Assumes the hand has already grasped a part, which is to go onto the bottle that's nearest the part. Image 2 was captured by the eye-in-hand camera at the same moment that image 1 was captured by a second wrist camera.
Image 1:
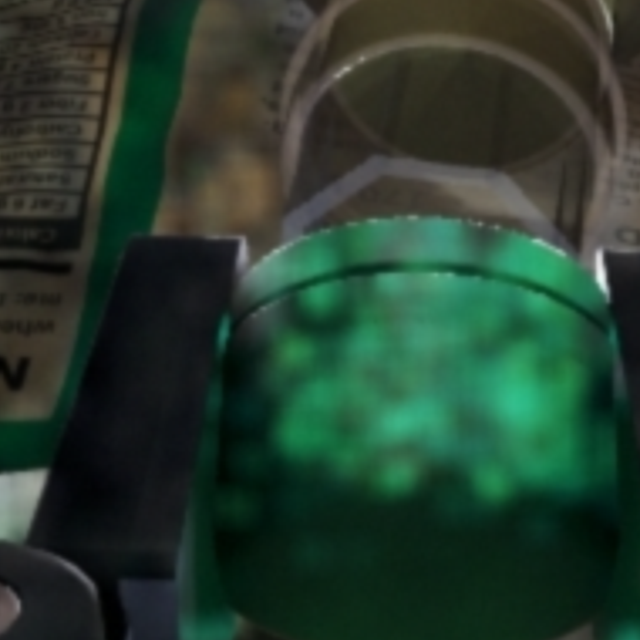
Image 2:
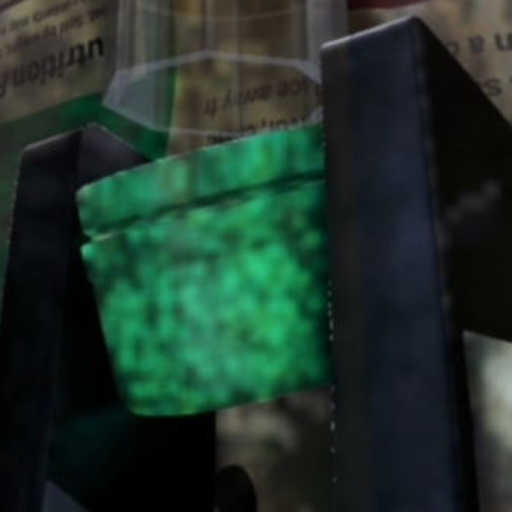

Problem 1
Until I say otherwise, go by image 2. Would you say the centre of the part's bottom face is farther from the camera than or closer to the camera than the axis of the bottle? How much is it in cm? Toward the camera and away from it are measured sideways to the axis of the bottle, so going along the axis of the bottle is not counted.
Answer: 0.01 cm closer

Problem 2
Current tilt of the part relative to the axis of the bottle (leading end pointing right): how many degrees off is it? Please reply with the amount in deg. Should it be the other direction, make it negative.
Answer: -14

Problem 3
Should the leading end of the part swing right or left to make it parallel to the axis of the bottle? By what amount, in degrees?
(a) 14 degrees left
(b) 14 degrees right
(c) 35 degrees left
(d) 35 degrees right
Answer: b

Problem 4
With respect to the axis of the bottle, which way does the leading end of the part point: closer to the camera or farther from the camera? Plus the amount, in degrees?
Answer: 12 degrees closer

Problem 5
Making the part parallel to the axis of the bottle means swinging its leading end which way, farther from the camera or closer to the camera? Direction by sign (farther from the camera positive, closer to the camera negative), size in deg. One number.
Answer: 12
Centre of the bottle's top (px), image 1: (426, 286)
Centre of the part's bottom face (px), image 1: (420, 335)
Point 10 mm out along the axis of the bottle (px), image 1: (409, 385)
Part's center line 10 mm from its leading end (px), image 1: (418, 472)
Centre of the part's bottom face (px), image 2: (225, 157)
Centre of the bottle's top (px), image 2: (223, 99)
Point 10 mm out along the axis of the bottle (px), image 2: (224, 217)
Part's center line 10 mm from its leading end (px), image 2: (256, 278)
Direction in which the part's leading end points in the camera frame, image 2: [-0.24, -0.96, 0.15]
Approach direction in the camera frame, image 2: [0.01, -0.94, 0.35]
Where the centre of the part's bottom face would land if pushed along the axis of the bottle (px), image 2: (225, 99)
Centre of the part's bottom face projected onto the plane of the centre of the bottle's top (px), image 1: (428, 287)
